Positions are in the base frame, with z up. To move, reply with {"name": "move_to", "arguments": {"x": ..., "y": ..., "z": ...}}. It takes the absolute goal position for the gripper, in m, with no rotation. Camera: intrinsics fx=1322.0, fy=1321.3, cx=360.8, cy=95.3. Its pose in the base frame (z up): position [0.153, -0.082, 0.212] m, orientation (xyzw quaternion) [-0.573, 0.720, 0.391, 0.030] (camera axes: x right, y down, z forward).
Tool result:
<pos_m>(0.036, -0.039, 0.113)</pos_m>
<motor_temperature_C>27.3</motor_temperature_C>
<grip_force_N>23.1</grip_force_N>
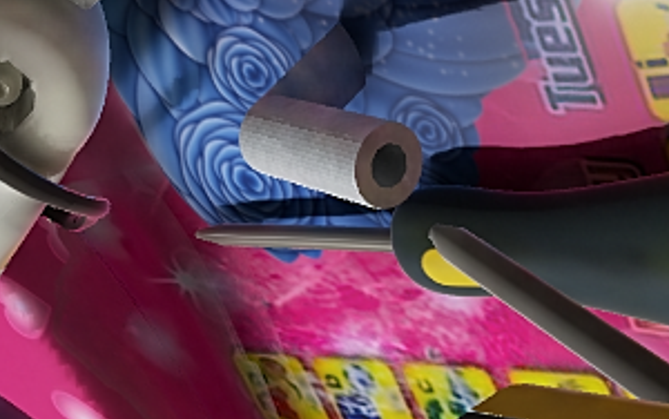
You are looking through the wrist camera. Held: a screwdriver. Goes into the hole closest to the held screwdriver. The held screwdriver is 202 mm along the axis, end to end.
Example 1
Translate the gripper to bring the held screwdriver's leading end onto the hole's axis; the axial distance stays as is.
{"name": "move_to", "arguments": {"x": 0.042, "y": -0.041, "z": 0.106}}
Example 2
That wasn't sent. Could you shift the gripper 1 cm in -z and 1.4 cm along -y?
{"name": "move_to", "arguments": {"x": 0.036, "y": -0.053, "z": 0.103}}
